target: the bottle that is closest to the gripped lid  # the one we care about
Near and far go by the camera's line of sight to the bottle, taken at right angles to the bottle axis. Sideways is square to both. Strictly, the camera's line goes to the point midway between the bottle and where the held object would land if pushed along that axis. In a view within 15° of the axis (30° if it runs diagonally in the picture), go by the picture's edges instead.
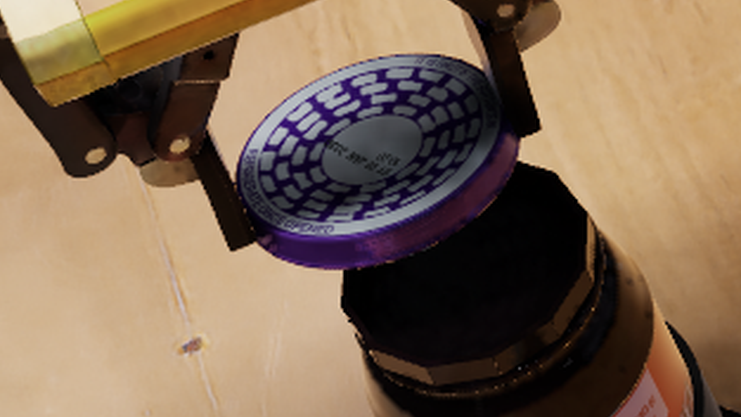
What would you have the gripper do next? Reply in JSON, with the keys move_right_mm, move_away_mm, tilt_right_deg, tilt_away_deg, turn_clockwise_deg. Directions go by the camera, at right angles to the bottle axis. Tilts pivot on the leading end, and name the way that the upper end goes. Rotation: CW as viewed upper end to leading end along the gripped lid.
{"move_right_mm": 7.8, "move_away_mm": -25.2, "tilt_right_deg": -5, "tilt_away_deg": -10, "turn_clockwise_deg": 0}
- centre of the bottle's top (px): x=463, y=259
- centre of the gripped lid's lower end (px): x=381, y=172
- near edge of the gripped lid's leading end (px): x=423, y=251
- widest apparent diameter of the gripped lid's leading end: 291 px
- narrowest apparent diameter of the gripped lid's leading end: 173 px
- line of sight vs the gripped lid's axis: 53.5°
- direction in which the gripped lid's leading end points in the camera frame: [0.28, 0.74, 0.61]
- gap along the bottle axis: 12 mm
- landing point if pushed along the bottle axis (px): x=396, y=202
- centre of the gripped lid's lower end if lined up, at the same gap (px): x=448, y=229
